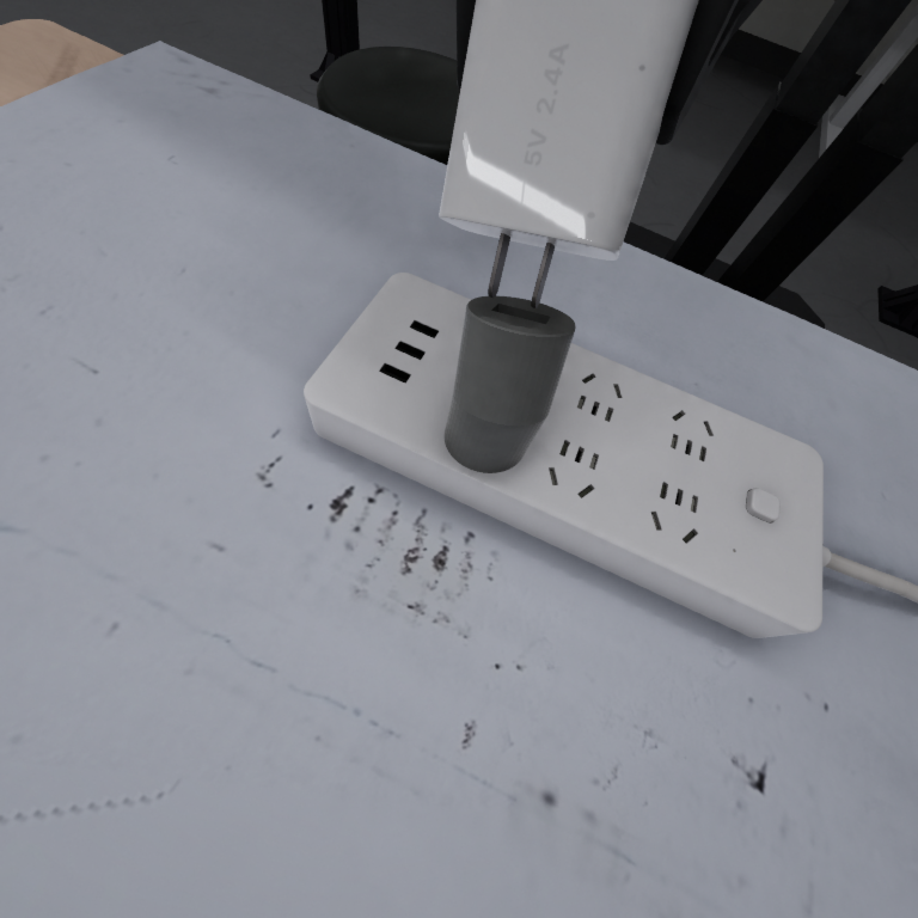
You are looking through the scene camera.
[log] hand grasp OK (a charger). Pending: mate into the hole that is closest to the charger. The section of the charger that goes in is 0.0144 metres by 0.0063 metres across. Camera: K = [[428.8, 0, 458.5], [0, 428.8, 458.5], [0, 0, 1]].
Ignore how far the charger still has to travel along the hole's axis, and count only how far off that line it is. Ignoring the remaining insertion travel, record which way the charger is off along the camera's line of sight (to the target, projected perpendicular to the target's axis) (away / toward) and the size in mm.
Toward, 2.6 mm
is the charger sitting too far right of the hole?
no
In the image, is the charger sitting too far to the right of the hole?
No
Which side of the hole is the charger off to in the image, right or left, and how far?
Left, 3.3 mm
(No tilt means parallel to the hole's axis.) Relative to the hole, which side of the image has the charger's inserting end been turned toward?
Left
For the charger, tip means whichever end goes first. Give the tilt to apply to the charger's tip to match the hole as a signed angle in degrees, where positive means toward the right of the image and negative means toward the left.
+2°
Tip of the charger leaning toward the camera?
Yes
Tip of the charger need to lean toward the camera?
No
